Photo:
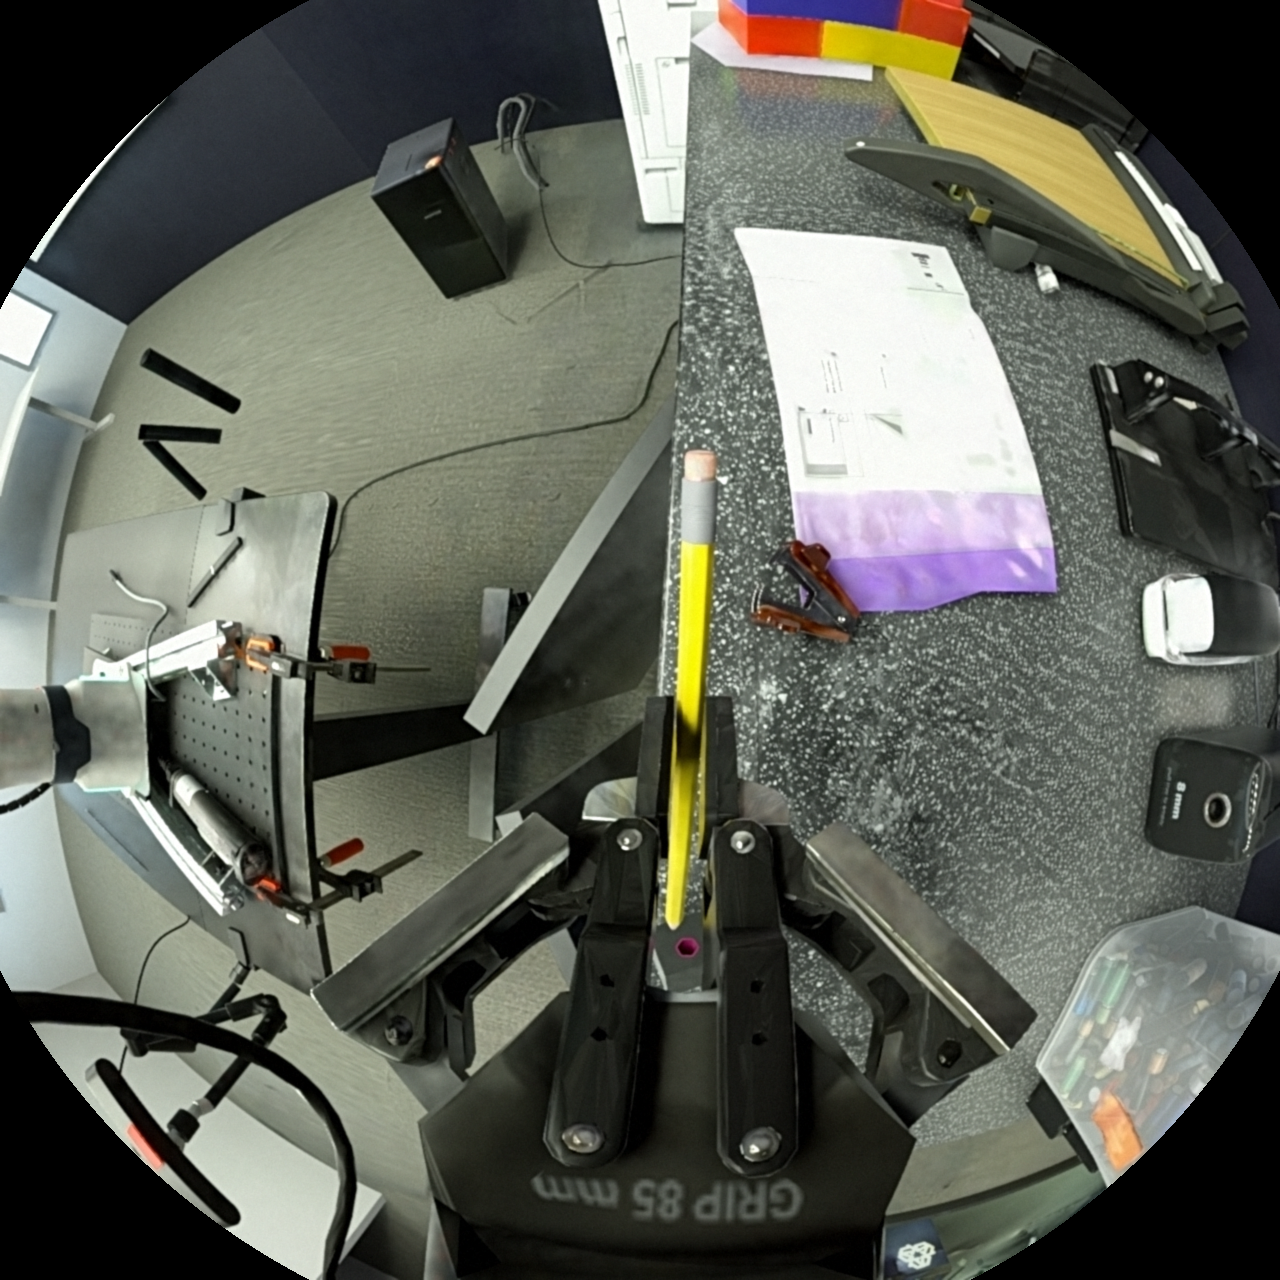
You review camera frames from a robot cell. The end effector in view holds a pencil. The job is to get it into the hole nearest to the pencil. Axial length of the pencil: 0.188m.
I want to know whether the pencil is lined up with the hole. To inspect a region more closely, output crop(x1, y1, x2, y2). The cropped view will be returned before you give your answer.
crop(620, 880, 740, 1000)
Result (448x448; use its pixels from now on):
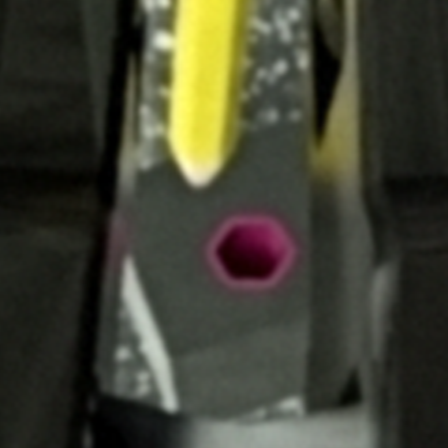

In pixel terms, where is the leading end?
(198, 189)

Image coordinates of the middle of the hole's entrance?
(251, 251)

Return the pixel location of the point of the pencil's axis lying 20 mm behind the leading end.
(206, 108)

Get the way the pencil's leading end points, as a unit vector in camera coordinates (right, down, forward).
[0.01, 0.87, 0.49]

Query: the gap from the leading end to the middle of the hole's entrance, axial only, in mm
27.1 mm

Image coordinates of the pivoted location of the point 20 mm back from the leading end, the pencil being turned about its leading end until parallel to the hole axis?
(190, 107)

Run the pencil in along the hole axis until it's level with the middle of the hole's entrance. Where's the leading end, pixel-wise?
(207, 283)

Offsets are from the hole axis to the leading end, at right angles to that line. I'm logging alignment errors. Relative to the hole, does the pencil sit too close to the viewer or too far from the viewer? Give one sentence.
It sits too close to the viewer.

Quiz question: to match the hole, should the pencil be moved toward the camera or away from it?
Away from it

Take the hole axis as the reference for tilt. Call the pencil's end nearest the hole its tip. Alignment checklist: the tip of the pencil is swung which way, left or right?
left

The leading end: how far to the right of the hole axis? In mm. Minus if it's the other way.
-5.8

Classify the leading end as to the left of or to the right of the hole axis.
left

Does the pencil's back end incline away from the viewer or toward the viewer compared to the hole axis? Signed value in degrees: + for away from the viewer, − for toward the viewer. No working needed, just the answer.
-1
